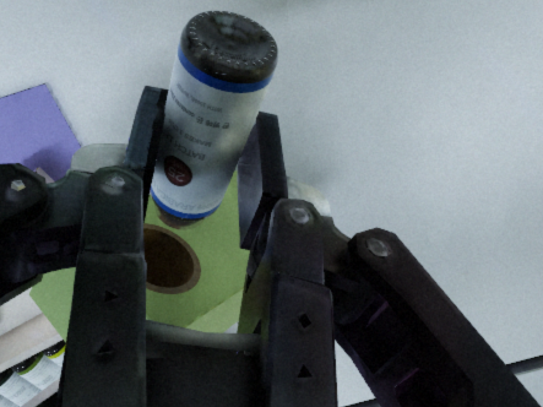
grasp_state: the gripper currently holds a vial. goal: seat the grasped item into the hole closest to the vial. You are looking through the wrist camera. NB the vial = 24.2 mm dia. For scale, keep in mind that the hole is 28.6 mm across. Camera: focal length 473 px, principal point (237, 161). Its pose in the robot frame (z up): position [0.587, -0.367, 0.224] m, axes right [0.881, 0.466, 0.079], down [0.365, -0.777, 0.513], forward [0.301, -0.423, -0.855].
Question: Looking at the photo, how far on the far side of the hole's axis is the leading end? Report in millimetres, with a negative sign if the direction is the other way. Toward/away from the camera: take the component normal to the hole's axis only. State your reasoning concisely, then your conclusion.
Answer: Leading end at (181, 206), hole at (158, 256)
Gap along the axis ≈ 23.9 mm
Pushed straight in, it lands at (153, 255)
Its miss has a component of 1.4 px nearer to the camera
Scale that way ≈ 1.81 px/mm
Offset = 1.4 / 1.81 = 0.8 mm
=> -0.8
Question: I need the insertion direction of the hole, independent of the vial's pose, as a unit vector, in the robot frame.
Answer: [0.00, -1.00, 0.00]
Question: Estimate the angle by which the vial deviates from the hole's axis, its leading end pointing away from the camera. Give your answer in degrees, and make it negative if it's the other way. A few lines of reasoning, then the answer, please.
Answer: If it were straight, the vial would be seen about 57° from end-on
It's seen about 36° from end-on
Its rear end leans 57 - 36 = 21° nearer to the camera, so its leading end points further from the camera
=> 21
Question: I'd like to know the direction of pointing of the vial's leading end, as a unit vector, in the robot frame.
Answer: [0.22, -0.92, -0.32]
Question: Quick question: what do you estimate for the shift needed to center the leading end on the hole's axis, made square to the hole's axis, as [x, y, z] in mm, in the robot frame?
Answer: [1.7, 0.0, -0.3]
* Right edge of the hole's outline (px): (192, 275)
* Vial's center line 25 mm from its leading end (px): (195, 160)
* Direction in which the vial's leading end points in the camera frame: [-0.26, 0.63, 0.73]
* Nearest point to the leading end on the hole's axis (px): (185, 208)
